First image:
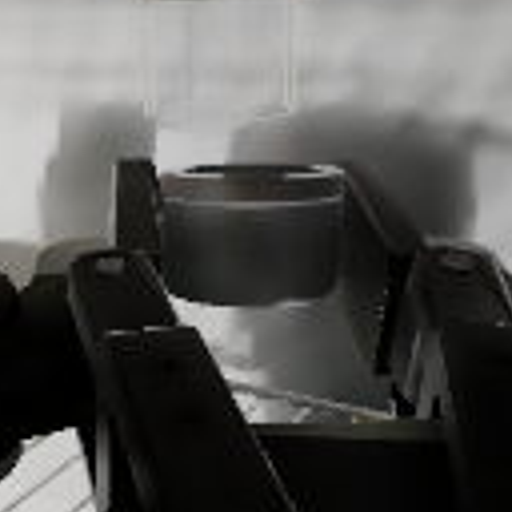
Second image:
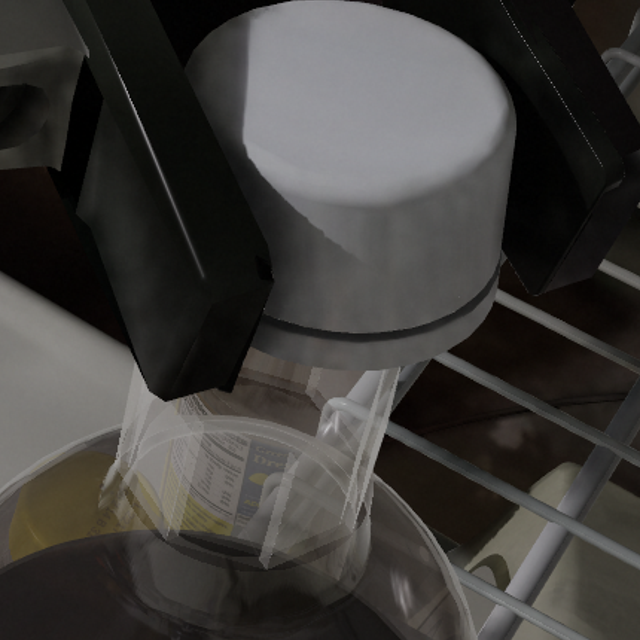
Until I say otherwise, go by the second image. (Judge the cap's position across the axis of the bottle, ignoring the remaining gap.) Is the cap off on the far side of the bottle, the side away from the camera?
Yes

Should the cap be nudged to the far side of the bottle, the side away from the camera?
No

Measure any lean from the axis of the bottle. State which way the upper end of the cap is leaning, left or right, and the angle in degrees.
Left, 5 degrees

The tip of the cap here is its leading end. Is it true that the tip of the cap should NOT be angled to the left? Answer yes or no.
no

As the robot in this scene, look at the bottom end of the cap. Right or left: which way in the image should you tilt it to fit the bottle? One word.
left

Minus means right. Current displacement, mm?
-3.4 mm

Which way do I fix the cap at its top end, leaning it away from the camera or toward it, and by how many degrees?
Toward the camera, 5°

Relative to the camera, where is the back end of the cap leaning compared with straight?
Away from the camera
